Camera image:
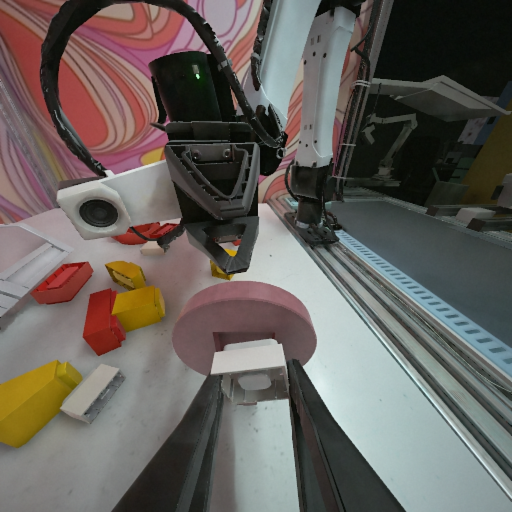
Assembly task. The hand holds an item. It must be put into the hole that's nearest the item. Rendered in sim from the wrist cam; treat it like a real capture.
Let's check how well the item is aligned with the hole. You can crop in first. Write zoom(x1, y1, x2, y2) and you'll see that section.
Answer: zoom(140, 260, 300, 420)
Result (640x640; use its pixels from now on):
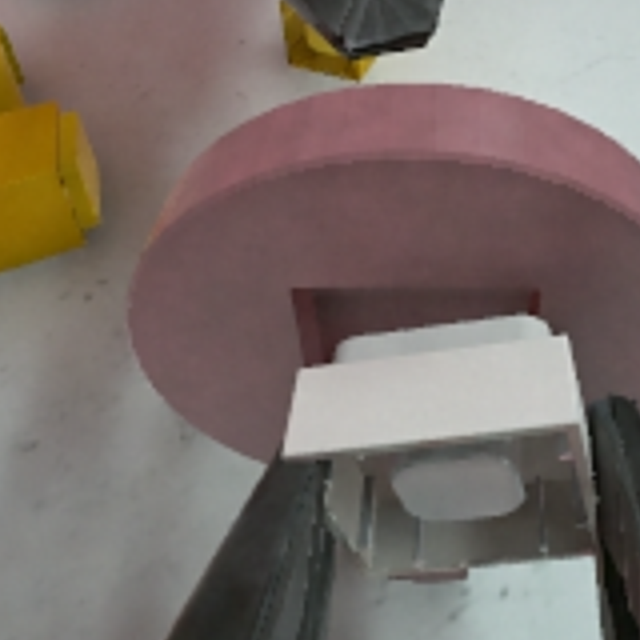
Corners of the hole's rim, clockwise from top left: x=289, y=288, x=541, y=289, x=526, y=421, x=314, y=420
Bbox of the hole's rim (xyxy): [289, 288, 541, 421]

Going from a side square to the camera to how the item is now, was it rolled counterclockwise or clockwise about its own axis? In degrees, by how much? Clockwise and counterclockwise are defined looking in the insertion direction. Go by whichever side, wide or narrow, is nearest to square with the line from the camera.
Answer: Counterclockwise, 12°
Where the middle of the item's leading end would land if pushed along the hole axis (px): x=458, y=342
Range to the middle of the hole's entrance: 11.3 cm

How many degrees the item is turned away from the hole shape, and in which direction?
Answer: 12° counterclockwise

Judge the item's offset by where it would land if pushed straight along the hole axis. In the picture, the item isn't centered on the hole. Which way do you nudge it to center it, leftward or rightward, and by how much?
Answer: Leftward, 5.5 mm

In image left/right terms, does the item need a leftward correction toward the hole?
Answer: Yes

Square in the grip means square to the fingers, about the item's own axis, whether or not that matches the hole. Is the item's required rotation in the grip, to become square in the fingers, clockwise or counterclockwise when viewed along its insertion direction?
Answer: Clockwise

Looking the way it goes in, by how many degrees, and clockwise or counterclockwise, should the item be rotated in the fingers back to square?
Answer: It should be rotated 12° clockwise back to square.

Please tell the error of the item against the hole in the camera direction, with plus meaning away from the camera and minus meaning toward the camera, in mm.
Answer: -4.5 mm

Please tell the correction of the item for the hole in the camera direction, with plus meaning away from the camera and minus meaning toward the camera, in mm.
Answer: +4.5 mm
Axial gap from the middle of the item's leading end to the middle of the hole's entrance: 5.7 mm
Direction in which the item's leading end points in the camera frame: [-0.01, -0.52, 0.86]
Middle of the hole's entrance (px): x=418, y=360
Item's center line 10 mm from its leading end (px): x=458, y=468
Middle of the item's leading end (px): x=458, y=384

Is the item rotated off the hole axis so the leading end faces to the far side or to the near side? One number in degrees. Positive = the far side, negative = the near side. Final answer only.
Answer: 1
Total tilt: 1°
